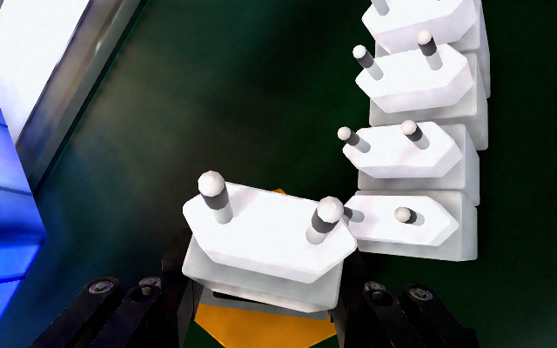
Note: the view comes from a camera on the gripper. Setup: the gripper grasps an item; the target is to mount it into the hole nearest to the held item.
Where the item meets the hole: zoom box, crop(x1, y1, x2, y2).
crop(150, 68, 430, 348)
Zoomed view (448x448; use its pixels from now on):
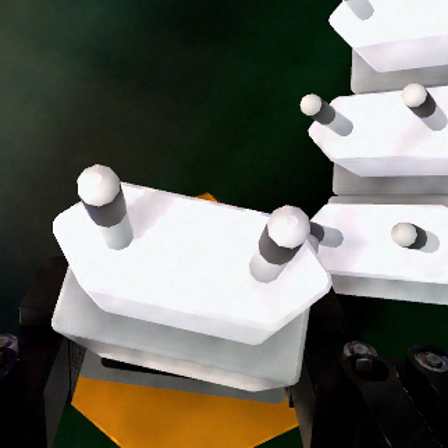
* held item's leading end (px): (187, 323)
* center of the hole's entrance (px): (189, 324)
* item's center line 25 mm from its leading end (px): (188, 305)
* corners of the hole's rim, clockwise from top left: (119, 264), (273, 284), (266, 388), (99, 366)
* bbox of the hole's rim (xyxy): [99, 264, 273, 388]
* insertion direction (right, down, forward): [-0.05, 0.42, 0.91]
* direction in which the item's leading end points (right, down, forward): [-0.03, 0.38, 0.92]
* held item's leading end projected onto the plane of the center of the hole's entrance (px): (187, 326)

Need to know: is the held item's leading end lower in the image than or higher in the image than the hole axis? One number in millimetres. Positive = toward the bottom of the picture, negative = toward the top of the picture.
0.4

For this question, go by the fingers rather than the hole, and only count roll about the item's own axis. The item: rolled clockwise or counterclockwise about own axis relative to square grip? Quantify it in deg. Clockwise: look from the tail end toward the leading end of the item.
11° clockwise

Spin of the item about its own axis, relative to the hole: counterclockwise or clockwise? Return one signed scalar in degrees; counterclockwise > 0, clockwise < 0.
-5

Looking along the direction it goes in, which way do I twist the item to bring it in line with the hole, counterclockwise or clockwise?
Twist it 5° counterclockwise.

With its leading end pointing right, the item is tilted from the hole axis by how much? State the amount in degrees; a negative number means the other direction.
1

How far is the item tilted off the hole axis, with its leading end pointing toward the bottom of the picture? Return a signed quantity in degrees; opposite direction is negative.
-2
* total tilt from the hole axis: 3°
